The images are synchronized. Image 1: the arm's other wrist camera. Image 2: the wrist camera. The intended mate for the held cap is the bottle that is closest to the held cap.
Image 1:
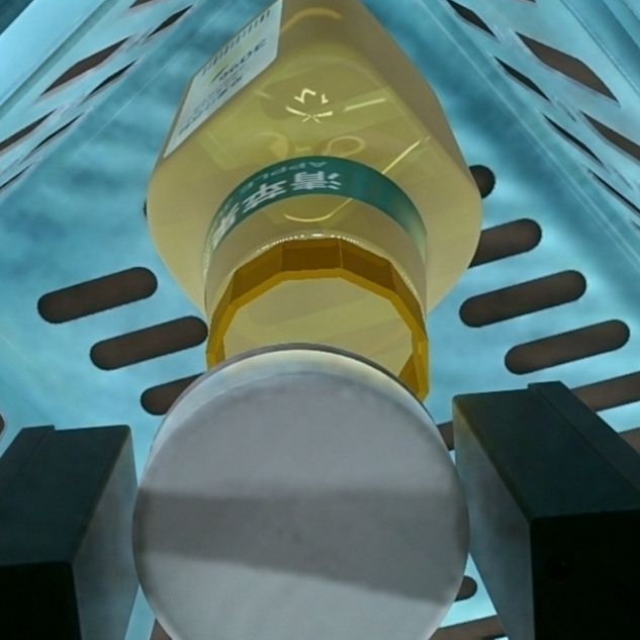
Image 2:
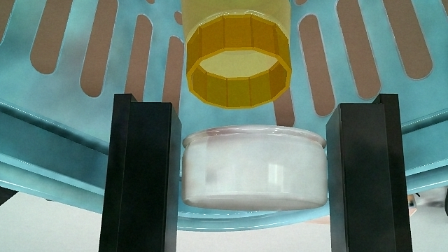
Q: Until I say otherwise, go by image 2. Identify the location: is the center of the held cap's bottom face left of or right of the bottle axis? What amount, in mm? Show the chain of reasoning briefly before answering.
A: Leading end at x=253, y=143, bottle at x=239, y=81
Gap along the axis ≈ 24.3 mm
Pushed straight on, it lands at x=249, y=72
Its miss has a component of 10.6 px right
Scale that way ≈ 3.25 px/mm
Offset = 10.6 / 3.25 = 3.3 mm
Answer: Right, 3.3 mm

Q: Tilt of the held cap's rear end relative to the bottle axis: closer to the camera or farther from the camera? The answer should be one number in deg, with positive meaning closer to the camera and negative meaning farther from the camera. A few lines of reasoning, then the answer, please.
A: Leading end at x=253, y=143
10 mm back along its center line: x=253, y=179
If it were straight, that would be at x=255, y=176
The difference has a component of 3.8 px farther from the camera
At about 1.49 px/mm, that's 3.8 / 1.49 = 2.6 mm
Its rear end leans asin(2.6 / 10) = 15° that way, so its leading end points closer to the camera
Answer: -15

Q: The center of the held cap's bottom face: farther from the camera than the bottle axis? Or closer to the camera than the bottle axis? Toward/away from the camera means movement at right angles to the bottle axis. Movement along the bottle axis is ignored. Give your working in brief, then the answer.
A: Image 2: leading end at x=253, y=143, bottle at x=239, y=81
Image 1: leading end at x=297, y=492, bottle at x=317, y=372
Let g be the gap along the axis, d the offset away from image 2's camera, and s the offset to the right in image 2
s ≈ 3.3 mm
In image 2 it looks 17.1 mm out along the axis: 0.81 g + 0.59 d - 0.01 s = 17.1
In image 1 it looks 15.2 mm out along the axis: 0.46 g - 0.89 d + 0.07 s = 15.2
Solving: g = 24.3 mm, d = -4.3 mm
Answer: Closer
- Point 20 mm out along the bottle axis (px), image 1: x=319, y=443
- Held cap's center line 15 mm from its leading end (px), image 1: x=300, y=535
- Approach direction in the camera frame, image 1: [0.03, -0.41, 0.91]
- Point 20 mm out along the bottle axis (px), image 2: x=241, y=137
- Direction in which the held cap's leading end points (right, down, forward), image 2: [0.02, -0.96, 0.26]
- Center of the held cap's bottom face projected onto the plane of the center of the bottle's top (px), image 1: x=298, y=399

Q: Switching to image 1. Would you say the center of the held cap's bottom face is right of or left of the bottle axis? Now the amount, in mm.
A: Left, 2.8 mm

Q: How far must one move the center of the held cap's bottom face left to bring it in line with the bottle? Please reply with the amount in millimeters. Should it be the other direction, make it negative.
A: -2.8
